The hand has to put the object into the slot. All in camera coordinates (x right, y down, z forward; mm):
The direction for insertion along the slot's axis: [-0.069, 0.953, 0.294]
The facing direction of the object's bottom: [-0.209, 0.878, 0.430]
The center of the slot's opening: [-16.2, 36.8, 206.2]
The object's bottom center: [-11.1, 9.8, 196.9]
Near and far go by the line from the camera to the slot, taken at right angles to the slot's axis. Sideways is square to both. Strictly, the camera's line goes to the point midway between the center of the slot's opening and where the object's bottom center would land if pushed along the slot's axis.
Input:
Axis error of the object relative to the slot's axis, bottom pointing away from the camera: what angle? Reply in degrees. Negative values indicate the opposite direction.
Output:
9

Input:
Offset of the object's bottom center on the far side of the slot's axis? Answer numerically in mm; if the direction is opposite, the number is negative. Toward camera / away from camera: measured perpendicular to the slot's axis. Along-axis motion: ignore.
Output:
-1

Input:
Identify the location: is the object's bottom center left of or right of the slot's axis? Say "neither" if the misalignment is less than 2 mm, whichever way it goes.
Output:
right

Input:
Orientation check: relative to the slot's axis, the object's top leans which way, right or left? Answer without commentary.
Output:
right
